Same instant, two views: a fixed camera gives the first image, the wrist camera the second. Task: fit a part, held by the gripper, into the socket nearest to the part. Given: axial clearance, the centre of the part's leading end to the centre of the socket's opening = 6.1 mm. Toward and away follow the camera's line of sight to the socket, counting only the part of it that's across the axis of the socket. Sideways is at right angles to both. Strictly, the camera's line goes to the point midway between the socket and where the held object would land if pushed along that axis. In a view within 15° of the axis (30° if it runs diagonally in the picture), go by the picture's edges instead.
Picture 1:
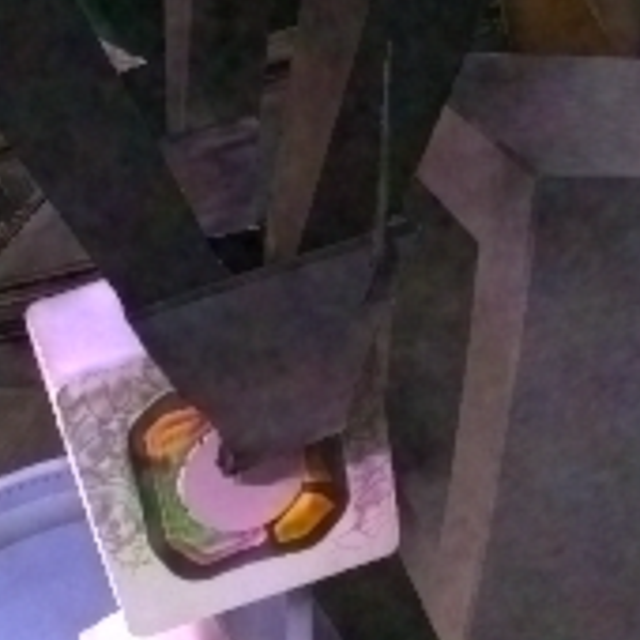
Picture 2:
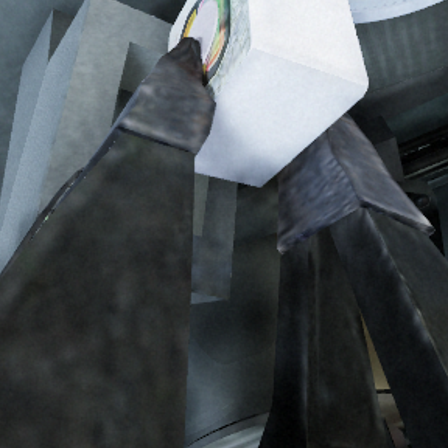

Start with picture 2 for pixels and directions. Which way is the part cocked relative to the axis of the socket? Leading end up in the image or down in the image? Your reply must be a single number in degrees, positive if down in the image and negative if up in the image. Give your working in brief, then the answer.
Leading end at [210, 106]
30 mm back along its center line: [279, 16]
If it were straight, that would be at [294, 45]
The difference has a component of 33.0 px up in the image
At about 5.44 px/mm, that's 33.0 / 5.44 = 6.1 mm
Its tail end leans asin(6.1 / 30) = 12° that way, so its leading end points down in the image
=> +12

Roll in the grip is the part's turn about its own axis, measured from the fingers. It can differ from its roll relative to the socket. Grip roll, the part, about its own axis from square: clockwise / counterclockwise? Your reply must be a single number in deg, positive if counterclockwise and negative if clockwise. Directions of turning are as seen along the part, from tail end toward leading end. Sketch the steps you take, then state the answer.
Across its leading end, its midline runs from [165, 93] to [252, 118]
Square in the fingers, that would run from [166, 91] to [252, 121]
So it's rolled about 4° counterclockwise
=> +4

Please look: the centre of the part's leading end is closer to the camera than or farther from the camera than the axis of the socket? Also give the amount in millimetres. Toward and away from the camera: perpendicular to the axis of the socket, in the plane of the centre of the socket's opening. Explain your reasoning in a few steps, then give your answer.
Picture 2: leading end at [210, 106], socket at [164, 135]
Picture 1: leading end at [353, 386], socket at [423, 359]
Let g be the gap along the axis, d the offset away from picture 2's camera, and s the offset downward in picture 2
s ≈ 0.9 mm
In picture 2 it looks 12.4 mm out along the axis: 0.54 g + 0.84 d - 0.01 s = 12.4
In picture 1 it looks 9.2 mm out along the axis: 0.94 g + 0.31 d + 0.11 s = 9.2
Solving: g = 6.1 mm, d = 10.8 mm
=> 10.8 mm farther
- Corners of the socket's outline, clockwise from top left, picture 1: [403, 163], [480, 244], [438, 557], [379, 447]
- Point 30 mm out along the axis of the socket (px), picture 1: [177, 379]
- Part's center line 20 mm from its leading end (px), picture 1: [206, 434]
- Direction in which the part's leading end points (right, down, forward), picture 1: [0.95, -0.32, 0.03]
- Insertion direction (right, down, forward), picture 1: [0.99, -0.11, 0.08]
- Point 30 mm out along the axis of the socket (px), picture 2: [237, 81]
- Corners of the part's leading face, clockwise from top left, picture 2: [169, 33], [247, 58], [257, 190], [161, 168]
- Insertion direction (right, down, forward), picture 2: [-0.51, 0.34, 0.79]
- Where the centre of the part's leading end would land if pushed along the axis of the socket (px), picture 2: [197, 115]
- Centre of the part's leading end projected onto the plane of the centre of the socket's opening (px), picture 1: [398, 383]

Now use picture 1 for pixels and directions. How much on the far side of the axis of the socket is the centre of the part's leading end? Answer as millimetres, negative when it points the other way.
+10.5

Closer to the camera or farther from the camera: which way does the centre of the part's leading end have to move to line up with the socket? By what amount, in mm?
10.5 mm closer

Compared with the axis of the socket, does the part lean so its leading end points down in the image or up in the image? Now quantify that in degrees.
13 deg up
